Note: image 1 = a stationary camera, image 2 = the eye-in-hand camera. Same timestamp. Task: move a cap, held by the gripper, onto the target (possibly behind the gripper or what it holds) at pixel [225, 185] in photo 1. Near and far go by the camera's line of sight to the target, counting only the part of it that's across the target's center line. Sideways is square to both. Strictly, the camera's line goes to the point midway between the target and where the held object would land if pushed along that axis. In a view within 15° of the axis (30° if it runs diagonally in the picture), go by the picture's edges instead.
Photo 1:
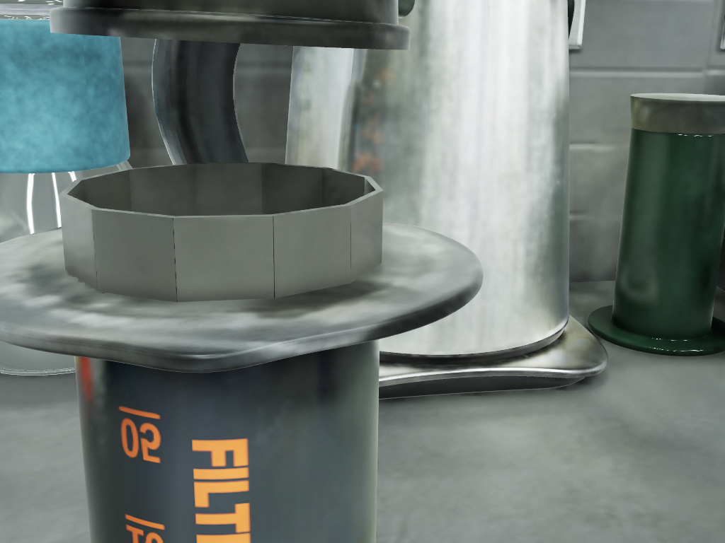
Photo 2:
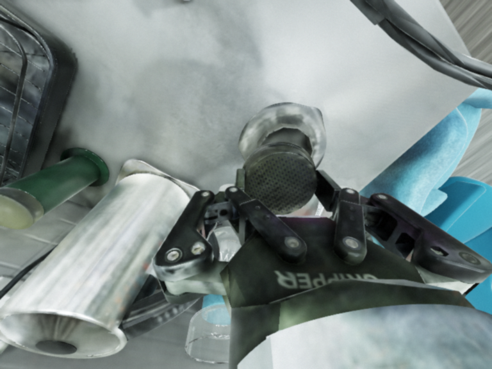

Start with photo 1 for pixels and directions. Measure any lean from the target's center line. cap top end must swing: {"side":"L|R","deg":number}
{"side":"L","deg":2}
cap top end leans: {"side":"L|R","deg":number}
{"side":"R","deg":2}
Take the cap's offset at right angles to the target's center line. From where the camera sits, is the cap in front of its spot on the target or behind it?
behind
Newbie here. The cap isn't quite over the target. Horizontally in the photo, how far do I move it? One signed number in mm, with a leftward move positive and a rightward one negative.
+2.9 mm
